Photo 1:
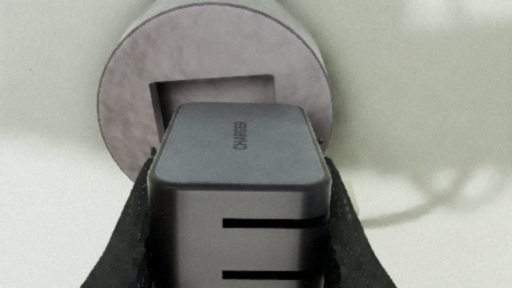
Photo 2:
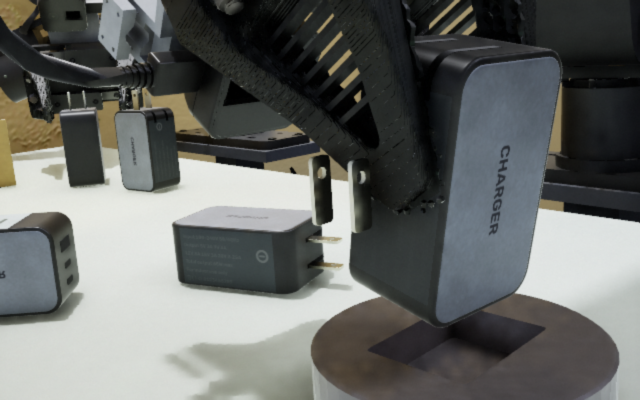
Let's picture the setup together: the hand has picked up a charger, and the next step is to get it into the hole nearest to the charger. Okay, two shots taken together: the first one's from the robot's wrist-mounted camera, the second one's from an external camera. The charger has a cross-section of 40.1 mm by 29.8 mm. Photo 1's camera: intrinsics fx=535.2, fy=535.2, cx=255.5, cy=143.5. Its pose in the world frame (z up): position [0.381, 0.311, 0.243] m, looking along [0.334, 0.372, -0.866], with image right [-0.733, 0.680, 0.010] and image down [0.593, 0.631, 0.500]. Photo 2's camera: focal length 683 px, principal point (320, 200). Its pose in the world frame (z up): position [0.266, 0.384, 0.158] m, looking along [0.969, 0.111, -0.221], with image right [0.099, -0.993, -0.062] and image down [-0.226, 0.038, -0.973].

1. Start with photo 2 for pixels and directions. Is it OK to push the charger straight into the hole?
No. Swing the charger's back end 7.6° left and 7.2° farther from the camera, pivoting on its leading end. Turn it 5.7° counterclockwise, as seen from its back end. Shift the charger 6 mm right and 7 mm farther from the camera. Then slide it straight in.
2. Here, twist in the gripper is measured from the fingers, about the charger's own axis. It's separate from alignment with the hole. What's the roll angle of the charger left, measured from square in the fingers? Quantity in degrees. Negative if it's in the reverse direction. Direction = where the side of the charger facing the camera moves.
+1.1
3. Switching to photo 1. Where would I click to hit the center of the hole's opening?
(216, 120)
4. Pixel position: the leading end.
(240, 145)
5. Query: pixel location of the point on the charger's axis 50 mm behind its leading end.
(239, 214)
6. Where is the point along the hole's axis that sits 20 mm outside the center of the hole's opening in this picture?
(212, 149)
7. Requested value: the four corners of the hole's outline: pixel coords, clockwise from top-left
(148, 82), (273, 73), (278, 155), (163, 163)
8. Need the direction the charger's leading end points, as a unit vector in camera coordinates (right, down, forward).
[-0.02, -0.34, 0.94]
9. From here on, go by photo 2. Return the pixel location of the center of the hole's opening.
(458, 338)
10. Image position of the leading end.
(436, 290)
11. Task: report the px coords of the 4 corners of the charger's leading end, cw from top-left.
(354, 285), (436, 255), (518, 294), (436, 333)
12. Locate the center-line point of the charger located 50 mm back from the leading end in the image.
(458, 110)
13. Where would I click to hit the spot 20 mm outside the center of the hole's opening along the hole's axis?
(456, 272)
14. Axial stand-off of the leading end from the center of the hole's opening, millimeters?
17 mm
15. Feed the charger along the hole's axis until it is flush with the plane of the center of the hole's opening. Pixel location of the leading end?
(438, 349)
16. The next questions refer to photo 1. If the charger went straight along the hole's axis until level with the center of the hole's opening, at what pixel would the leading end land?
(240, 120)
